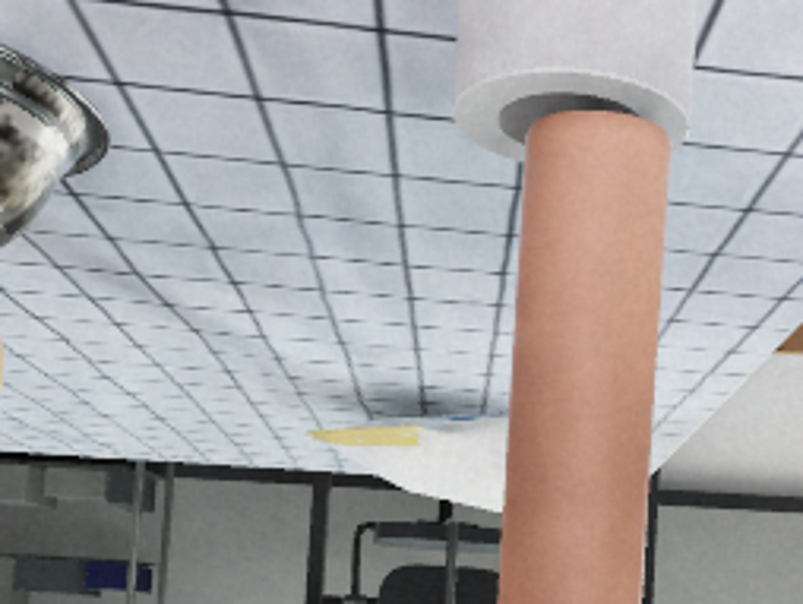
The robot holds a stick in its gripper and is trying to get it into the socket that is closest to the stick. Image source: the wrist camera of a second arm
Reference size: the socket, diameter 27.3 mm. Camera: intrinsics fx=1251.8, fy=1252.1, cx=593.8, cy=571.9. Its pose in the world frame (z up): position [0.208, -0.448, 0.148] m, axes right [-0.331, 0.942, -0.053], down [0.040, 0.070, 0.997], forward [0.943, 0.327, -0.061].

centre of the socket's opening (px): (571, 125)
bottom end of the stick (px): (599, 131)
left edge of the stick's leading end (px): (527, 126)
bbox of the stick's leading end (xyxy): [527, 106, 670, 153]
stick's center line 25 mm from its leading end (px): (591, 271)
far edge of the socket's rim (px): (570, 154)
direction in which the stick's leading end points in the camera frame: [0.06, -1.00, -0.03]
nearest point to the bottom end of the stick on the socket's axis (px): (570, 140)
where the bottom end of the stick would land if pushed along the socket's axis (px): (599, 115)
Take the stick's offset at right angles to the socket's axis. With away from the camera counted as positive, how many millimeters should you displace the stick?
5.0 mm
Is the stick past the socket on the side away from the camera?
No
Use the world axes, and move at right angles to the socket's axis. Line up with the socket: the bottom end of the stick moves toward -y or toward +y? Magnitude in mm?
3.3 mm -y
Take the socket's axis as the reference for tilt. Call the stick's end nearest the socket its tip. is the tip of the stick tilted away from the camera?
no
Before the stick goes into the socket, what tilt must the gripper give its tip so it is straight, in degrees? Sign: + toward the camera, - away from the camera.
-5.3°
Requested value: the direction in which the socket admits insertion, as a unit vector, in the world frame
[0.00, 0.00, -1.00]
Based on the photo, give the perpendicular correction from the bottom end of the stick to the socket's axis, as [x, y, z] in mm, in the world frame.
[6.3, -3.3, 0.0]
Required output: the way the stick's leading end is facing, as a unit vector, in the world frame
[-0.09, -0.03, -1.00]
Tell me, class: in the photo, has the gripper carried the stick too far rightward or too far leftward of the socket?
It has carried it too far rightward.
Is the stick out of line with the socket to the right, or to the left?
right
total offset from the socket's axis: 7.1 mm
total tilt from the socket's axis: 5.3°
